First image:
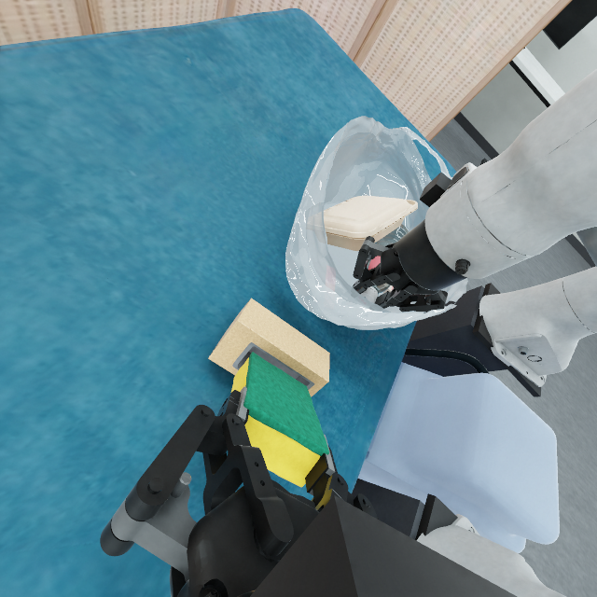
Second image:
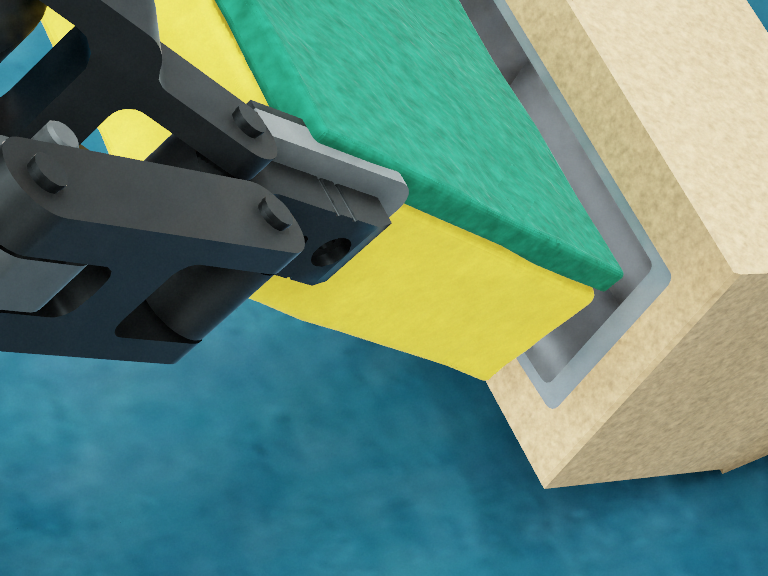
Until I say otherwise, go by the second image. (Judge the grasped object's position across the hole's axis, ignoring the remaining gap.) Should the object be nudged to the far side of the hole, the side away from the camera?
No

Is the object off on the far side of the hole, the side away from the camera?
Yes

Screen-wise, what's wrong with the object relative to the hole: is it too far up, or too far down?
It's too far down on the screen.

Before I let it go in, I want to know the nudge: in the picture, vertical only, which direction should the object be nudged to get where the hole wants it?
Up

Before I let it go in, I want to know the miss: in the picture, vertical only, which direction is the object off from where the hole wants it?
Down

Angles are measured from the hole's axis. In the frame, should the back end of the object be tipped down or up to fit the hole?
down

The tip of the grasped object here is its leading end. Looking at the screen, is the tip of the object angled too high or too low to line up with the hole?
Too low

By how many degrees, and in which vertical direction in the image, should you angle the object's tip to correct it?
14° up

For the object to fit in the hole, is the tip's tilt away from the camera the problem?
Yes
